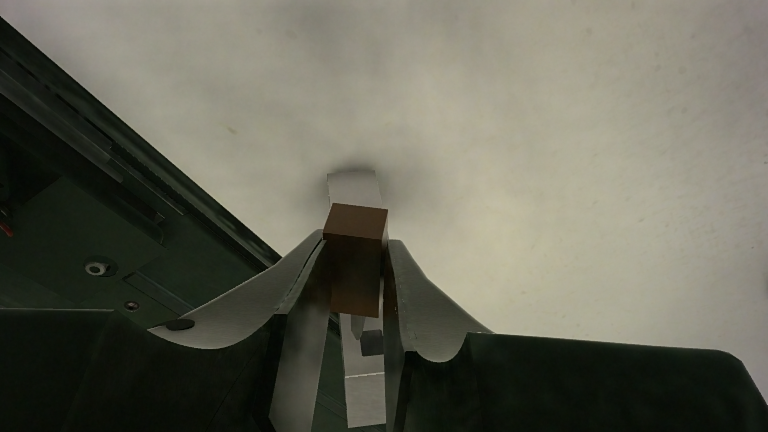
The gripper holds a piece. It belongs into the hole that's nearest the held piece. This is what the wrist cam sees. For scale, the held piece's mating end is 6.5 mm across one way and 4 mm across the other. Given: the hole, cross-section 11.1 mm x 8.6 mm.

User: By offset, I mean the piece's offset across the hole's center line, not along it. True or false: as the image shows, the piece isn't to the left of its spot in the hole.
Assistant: False
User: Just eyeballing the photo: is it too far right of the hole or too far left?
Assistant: It's too far left.
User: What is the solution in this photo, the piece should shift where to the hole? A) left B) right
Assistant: B
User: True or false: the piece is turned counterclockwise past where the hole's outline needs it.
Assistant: False
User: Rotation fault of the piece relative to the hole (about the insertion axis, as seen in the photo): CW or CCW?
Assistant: CW
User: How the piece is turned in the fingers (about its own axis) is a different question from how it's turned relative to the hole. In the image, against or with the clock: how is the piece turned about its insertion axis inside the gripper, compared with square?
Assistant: with the clock
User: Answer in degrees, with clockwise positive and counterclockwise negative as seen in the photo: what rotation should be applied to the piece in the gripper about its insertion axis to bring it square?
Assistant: -7°
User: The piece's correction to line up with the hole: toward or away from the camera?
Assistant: Away
